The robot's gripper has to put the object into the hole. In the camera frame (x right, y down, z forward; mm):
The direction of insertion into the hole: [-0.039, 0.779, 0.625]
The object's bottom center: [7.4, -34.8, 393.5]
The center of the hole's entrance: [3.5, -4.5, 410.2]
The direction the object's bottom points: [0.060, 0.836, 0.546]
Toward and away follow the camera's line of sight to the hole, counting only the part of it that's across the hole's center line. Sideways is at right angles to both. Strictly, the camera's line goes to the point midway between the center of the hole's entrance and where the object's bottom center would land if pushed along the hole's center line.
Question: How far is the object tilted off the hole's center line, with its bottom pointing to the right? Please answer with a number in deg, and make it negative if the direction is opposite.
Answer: 6

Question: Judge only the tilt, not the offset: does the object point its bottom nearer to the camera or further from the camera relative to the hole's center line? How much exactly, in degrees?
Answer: 5° nearer

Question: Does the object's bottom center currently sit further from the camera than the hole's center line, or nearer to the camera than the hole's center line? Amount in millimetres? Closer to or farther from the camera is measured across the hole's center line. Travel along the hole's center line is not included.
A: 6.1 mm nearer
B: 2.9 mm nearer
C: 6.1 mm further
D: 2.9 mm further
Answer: C

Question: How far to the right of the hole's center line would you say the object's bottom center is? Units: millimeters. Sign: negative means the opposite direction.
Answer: 2.4
